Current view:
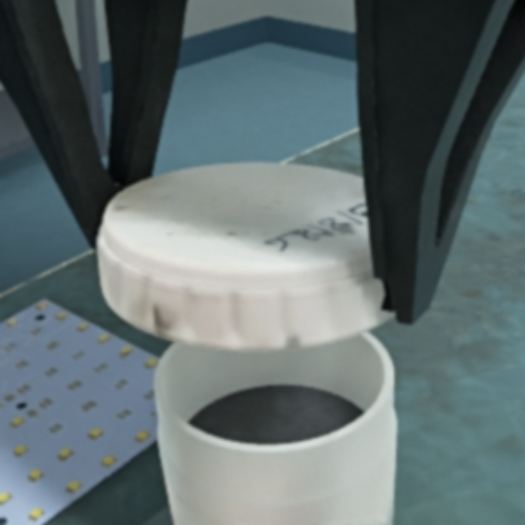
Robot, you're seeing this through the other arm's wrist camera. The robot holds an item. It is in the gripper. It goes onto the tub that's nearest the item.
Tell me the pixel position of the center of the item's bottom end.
(257, 278)
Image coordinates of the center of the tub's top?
(273, 372)
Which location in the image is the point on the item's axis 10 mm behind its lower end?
(257, 232)
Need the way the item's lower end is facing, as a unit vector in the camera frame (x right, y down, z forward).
[-0.06, 0.93, 0.37]
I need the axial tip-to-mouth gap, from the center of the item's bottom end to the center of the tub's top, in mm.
26.2
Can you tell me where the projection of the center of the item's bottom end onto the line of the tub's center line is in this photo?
(267, 268)
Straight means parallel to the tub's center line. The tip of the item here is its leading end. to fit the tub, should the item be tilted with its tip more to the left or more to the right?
right
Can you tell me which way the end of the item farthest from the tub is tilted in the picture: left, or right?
Right
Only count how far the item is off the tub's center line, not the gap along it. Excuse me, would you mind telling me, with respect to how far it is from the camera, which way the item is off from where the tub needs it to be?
Too near the camera
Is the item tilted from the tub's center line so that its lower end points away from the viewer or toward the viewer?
Toward
